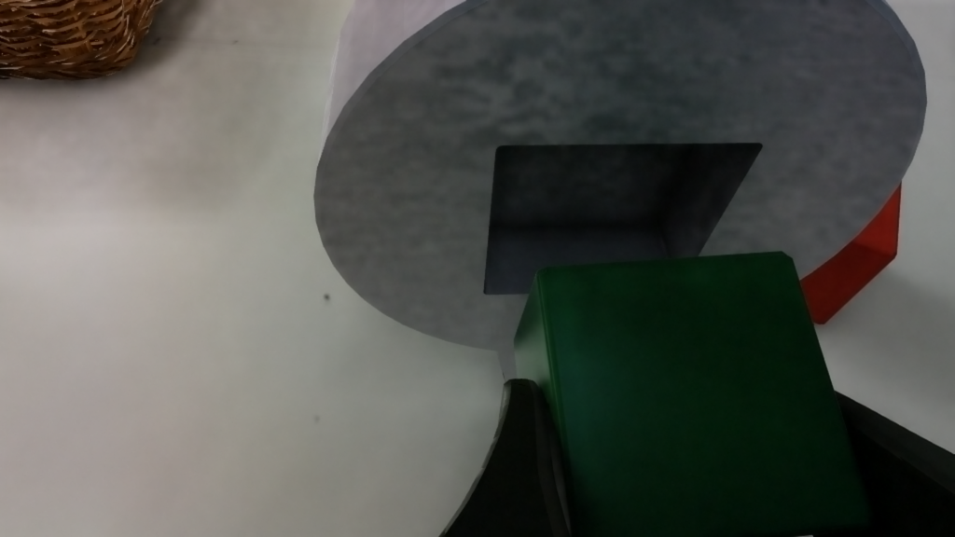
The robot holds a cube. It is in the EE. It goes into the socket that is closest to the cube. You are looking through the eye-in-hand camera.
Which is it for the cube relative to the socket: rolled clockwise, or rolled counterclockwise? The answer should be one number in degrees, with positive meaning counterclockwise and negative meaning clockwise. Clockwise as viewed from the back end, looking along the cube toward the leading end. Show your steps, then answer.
Across its leading end, its midline runs from (522, 307) to (734, 292)
Matched to the socket, that would run from (522, 307) to (734, 293)
So it's rolled about 1° counterclockwise
=> 1
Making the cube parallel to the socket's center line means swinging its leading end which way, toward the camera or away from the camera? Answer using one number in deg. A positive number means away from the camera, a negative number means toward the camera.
12
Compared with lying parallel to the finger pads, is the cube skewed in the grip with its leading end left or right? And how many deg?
left, 6°
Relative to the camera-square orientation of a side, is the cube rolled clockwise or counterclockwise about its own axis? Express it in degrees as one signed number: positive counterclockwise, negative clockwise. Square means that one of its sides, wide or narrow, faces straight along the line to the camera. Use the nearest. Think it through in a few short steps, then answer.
Across its leading end, its midline runs from (522, 307) to (734, 292)
Square to the camera, that would run from (524, 318) to (745, 280)
So it's rolled about 19° clockwise
=> -19
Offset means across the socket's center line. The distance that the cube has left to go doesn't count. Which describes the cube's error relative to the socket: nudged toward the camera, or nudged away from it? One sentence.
It's nudged away from the camera.
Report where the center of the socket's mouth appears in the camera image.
(603, 230)
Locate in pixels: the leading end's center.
(629, 300)
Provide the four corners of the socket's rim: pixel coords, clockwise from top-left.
(496, 145), (765, 142), (678, 289), (483, 295)
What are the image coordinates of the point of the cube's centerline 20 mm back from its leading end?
(647, 388)
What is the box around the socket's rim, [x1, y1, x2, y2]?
[483, 142, 765, 295]
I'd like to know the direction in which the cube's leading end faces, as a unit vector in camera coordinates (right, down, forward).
[-0.09, -0.92, 0.38]
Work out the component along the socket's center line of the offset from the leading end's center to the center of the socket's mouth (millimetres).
13.5 mm
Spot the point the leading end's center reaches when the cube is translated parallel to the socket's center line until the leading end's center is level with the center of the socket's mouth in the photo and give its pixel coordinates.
(618, 252)
